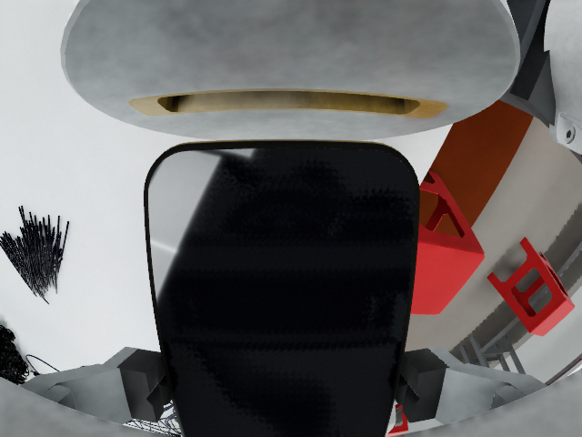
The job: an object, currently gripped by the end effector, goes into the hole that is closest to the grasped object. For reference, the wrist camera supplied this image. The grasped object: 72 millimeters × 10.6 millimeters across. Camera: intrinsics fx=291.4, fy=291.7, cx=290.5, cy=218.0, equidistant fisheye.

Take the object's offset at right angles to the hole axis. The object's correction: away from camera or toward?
Away from the camera.
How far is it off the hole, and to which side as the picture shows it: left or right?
2.4 mm to the left
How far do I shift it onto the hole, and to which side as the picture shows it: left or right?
2.4 mm to the right
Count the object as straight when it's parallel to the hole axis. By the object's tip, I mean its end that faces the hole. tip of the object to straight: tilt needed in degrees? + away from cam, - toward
+4°
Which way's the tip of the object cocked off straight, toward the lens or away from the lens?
Toward
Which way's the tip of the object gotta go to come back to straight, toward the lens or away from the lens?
Away
